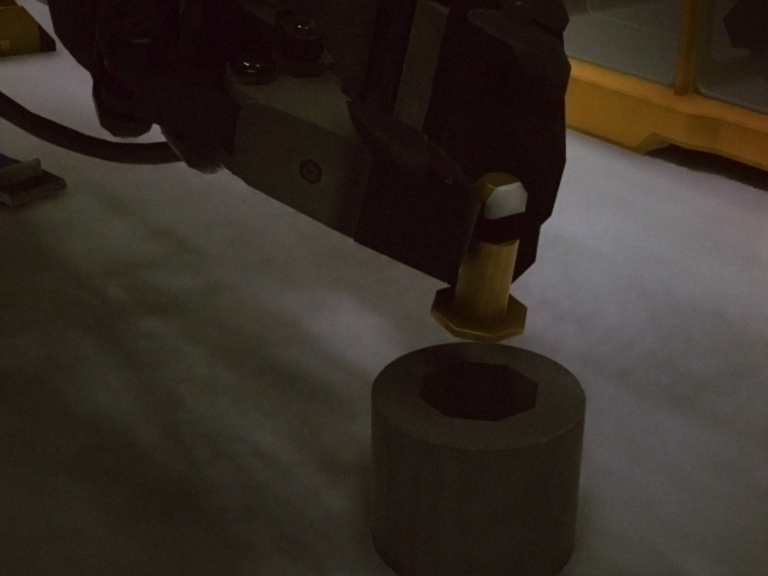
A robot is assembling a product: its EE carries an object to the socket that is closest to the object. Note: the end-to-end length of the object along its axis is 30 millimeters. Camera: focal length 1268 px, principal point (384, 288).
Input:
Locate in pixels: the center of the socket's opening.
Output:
(478, 390)
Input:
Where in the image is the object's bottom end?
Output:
(478, 317)
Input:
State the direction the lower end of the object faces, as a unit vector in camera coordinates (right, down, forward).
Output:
[-0.11, 0.85, 0.52]
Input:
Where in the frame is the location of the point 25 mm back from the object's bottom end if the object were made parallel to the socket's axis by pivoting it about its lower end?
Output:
(483, 195)
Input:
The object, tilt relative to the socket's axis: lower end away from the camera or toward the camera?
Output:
away
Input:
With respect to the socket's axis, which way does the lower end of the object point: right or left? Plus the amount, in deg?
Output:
left, 6.4°
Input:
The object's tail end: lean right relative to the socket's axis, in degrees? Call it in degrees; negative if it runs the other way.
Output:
6.4
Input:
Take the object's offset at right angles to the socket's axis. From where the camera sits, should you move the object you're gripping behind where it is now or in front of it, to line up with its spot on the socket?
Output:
In front
